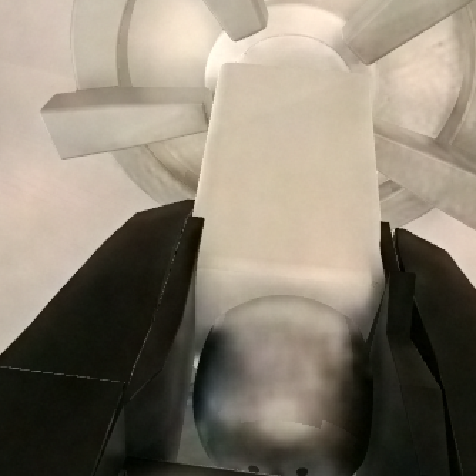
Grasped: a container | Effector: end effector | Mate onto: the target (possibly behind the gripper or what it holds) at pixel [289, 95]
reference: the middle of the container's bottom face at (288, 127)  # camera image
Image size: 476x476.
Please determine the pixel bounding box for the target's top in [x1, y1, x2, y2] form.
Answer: [227, 35, 355, 148]

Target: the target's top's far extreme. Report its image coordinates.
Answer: (286, 149)

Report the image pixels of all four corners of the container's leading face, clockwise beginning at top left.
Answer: (219, 60), (370, 72), (346, 186), (218, 173)

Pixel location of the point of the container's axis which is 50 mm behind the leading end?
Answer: (278, 298)

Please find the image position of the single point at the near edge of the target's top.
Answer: (293, 34)

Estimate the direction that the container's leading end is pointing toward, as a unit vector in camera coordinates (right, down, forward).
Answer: [0.09, -0.58, 0.81]

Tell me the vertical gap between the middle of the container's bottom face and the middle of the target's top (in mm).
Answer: 18 mm

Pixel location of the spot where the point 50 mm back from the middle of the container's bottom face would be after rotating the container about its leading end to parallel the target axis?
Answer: (278, 285)

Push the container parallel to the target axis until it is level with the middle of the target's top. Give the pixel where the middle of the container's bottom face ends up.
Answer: (290, 94)

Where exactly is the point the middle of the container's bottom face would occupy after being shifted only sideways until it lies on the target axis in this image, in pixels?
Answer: (287, 129)

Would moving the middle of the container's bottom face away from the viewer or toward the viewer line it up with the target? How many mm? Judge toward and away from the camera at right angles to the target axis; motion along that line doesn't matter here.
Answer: Away, 1 mm

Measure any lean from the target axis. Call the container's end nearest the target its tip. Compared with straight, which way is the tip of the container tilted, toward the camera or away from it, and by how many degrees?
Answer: Toward the camera, 4°
